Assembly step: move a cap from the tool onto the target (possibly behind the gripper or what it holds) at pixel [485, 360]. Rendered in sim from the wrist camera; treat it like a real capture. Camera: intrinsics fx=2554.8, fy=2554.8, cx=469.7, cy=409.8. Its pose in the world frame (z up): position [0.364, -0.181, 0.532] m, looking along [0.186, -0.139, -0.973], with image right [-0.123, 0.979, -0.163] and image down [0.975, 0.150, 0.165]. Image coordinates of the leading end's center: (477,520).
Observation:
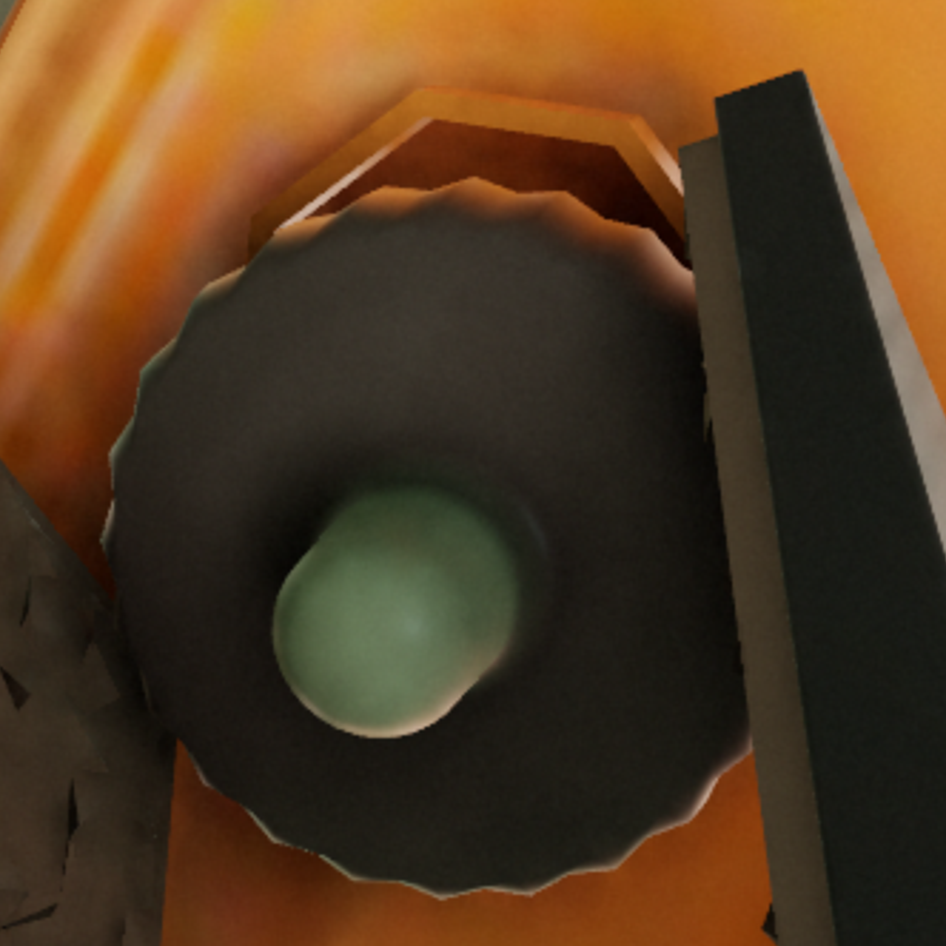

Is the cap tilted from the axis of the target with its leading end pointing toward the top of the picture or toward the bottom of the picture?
Up
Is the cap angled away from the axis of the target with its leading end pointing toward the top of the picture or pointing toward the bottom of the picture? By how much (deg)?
Up, 1.6°
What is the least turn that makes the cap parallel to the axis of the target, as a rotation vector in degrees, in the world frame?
[-2, -2, 0]
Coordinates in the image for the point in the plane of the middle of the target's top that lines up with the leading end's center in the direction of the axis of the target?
(505,484)
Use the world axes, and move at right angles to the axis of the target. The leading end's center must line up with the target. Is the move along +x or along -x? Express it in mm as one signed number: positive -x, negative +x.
7
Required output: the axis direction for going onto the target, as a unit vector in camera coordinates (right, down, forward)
[0.16, -0.17, 0.97]
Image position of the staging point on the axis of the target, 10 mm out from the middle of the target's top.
(455,389)
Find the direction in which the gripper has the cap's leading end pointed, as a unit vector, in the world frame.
[-0.03, 0.04, -1.00]
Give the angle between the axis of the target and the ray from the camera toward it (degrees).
12.4°
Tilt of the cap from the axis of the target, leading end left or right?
Right
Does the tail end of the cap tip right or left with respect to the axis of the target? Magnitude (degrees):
Left, 2.7°
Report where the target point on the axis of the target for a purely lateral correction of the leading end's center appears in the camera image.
(456,388)
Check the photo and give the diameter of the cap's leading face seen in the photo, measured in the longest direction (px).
692 px
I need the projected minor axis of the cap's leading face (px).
654 px
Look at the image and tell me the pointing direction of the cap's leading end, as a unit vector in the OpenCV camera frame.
[0.21, -0.19, 0.96]
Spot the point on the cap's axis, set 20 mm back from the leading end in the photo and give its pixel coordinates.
(384,624)
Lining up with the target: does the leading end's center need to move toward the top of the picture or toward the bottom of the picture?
Up
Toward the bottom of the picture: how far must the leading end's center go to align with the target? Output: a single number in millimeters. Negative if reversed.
-7
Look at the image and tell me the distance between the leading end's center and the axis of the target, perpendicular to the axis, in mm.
7 mm
